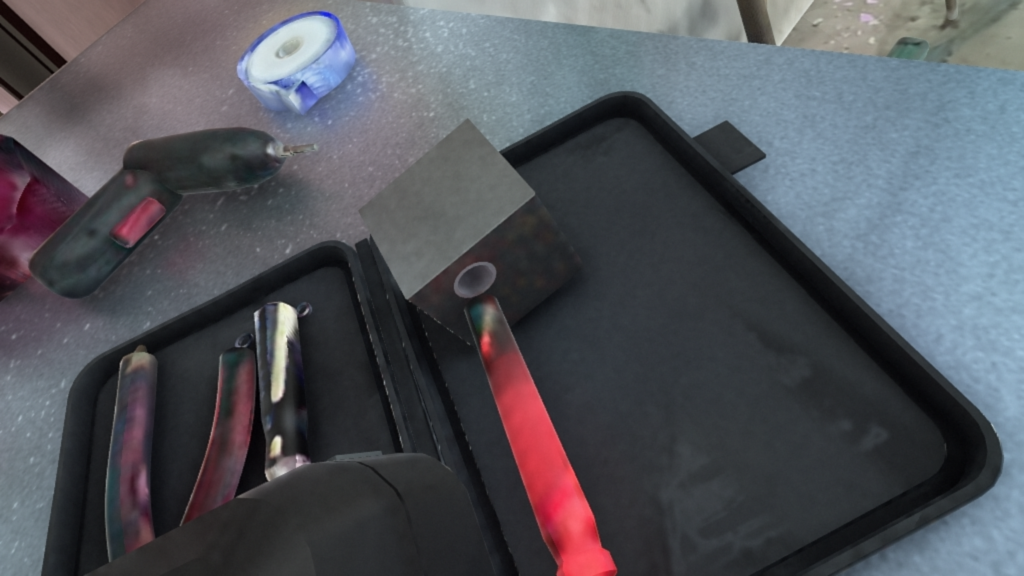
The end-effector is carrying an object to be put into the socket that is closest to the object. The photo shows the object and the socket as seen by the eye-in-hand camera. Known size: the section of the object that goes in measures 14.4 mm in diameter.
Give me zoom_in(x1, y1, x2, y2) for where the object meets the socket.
zoom_in(370, 190, 600, 420)
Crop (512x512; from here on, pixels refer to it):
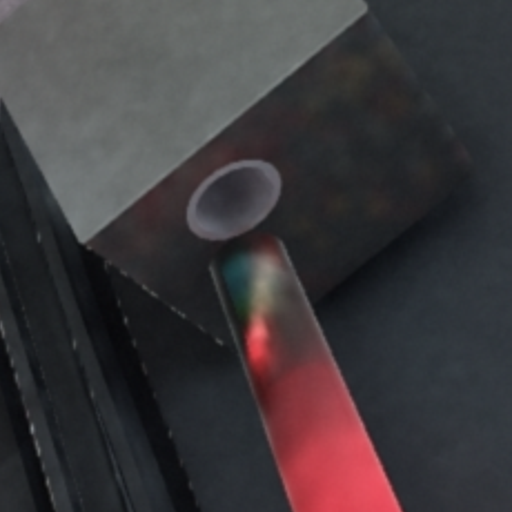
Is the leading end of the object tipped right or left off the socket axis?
Right
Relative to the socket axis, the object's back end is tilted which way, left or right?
Left
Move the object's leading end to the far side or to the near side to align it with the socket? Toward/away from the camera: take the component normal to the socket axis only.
Far side
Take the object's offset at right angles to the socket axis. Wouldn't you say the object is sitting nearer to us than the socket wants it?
Yes
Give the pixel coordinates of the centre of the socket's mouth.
(234, 200)
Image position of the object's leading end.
(247, 258)
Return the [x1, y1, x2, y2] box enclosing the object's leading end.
[210, 232, 283, 283]
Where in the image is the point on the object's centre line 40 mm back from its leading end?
(325, 457)
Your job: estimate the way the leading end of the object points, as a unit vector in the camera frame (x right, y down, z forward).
[-0.33, -0.73, 0.60]
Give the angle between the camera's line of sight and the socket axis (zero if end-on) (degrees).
51°
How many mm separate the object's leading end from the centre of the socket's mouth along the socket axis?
13.5 mm
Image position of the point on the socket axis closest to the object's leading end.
(268, 251)
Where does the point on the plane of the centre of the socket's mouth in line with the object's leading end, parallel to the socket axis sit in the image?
(213, 207)
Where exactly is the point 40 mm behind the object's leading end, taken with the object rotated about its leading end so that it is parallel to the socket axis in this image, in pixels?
(363, 437)
